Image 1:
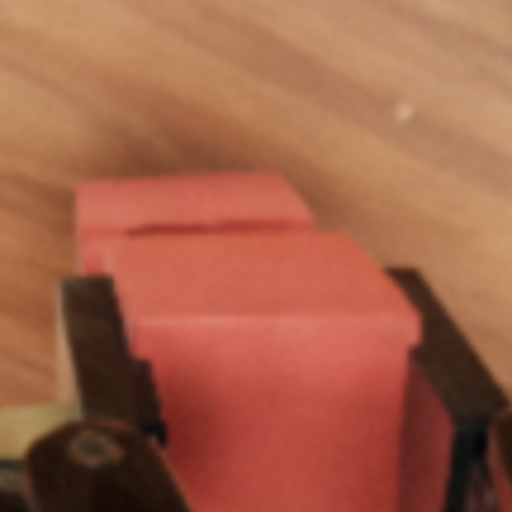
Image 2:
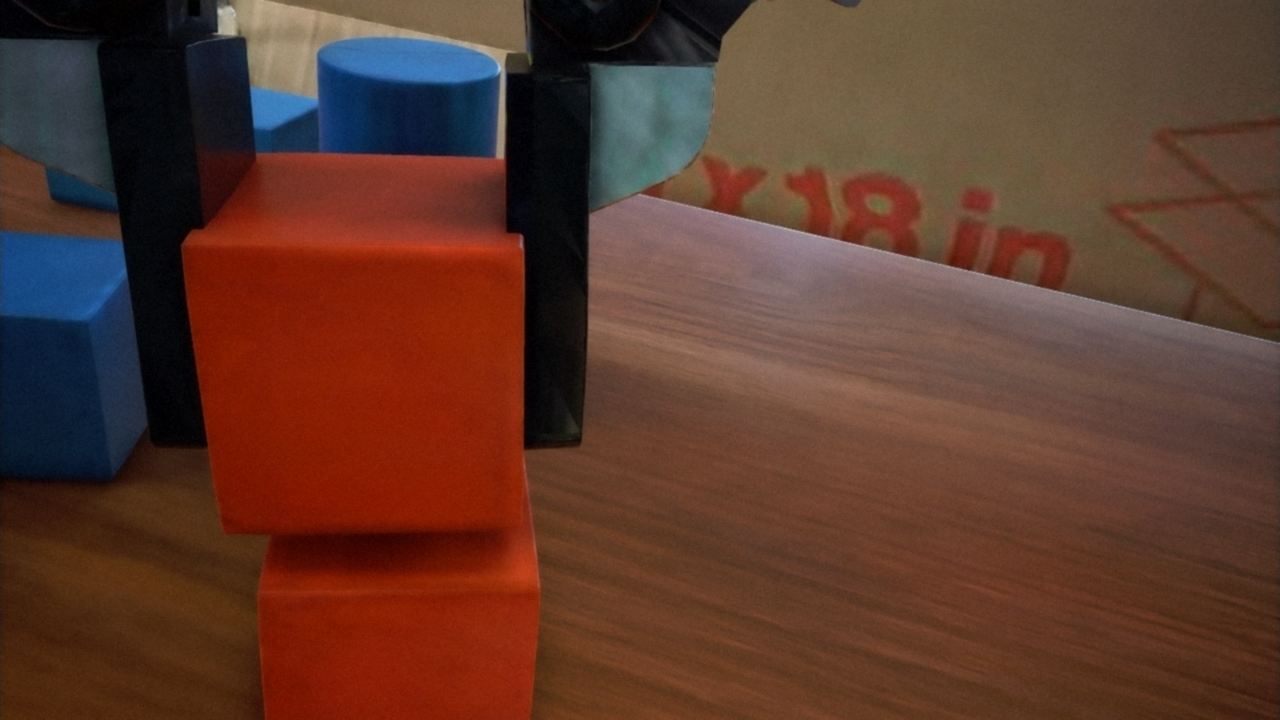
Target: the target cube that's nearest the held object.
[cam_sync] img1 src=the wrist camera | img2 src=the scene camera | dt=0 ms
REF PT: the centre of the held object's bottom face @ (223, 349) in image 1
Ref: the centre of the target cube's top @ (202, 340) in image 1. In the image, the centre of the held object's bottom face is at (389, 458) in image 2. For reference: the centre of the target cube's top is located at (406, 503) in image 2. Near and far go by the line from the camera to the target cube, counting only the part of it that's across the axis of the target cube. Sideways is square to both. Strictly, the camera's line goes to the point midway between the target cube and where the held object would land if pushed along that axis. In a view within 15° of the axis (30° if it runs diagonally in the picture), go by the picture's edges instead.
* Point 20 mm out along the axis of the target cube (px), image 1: (220, 392)
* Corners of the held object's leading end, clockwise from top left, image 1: (103, 234), (348, 229), (334, 456), (100, 465)
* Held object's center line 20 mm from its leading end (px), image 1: (255, 412)
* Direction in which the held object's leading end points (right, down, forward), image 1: [0.01, -0.22, 0.98]
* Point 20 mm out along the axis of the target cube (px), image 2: (409, 351)
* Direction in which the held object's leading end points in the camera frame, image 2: [-0.06, 0.89, 0.45]
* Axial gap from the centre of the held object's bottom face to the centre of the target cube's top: 7 mm
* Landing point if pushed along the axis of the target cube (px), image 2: (389, 507)
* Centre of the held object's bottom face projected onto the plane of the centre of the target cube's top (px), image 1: (217, 333)
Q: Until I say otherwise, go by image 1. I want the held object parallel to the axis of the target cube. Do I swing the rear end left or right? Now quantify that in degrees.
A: 2.3° left
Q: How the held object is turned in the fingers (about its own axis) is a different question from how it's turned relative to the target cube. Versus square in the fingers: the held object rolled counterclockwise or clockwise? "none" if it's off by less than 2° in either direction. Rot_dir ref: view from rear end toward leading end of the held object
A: none
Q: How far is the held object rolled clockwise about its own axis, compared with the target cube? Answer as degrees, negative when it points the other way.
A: 3.4
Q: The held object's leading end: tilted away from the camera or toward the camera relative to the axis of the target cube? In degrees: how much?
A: 3.6° toward
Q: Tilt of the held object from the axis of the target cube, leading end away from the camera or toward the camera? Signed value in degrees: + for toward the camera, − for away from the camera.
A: 3.6
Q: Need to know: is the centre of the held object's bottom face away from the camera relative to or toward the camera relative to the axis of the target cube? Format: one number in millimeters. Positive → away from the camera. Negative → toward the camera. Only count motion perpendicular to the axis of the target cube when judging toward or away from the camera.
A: 0
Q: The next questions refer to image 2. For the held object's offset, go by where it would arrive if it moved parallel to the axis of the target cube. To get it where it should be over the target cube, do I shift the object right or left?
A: right
